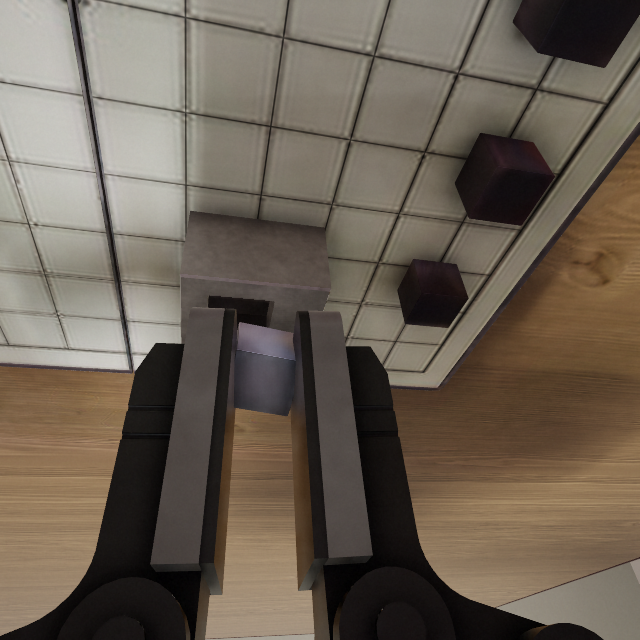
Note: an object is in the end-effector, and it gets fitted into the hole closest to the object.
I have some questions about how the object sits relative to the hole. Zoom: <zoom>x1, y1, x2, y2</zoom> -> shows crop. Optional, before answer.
<zoom>160, 260, 360, 460</zoom>
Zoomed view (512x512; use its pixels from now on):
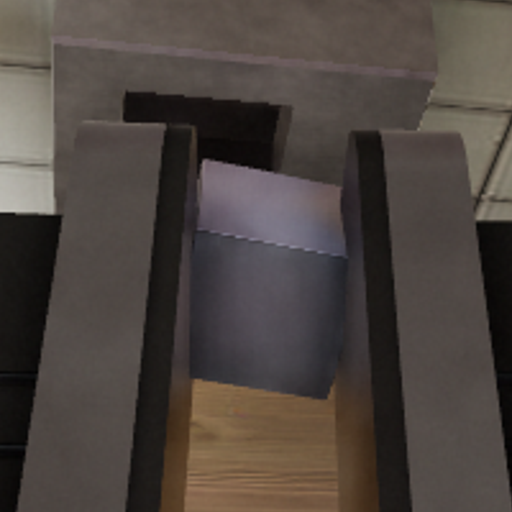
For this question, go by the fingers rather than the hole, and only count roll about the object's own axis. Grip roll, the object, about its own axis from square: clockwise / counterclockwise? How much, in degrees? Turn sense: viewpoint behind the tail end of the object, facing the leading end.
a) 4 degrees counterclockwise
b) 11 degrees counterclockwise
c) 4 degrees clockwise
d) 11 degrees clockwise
d
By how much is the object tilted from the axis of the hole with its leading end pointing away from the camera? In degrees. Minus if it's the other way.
27
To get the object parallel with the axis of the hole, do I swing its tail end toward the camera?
No
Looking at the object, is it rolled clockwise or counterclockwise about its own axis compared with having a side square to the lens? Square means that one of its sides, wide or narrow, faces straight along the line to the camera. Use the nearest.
Clockwise
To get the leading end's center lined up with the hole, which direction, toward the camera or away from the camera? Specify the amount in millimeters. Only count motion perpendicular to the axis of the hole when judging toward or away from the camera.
Toward, 1.1 mm
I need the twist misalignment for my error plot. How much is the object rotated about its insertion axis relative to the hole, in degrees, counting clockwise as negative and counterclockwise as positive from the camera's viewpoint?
-6°
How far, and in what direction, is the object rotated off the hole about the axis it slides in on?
6 degrees clockwise
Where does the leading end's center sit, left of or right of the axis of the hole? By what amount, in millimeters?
Right, 4.7 mm
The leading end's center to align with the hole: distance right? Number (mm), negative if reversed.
-4.7
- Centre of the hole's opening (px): (201, 151)
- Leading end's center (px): (263, 240)
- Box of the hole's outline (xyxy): [115, 90, 294, 205]
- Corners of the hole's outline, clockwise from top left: (120, 90), (294, 105), (272, 205), (115, 193)
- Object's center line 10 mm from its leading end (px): (264, 313)
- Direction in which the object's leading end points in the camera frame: [-0.11, -0.41, 0.90]
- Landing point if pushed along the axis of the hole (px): (264, 162)
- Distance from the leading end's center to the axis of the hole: 4.8 mm
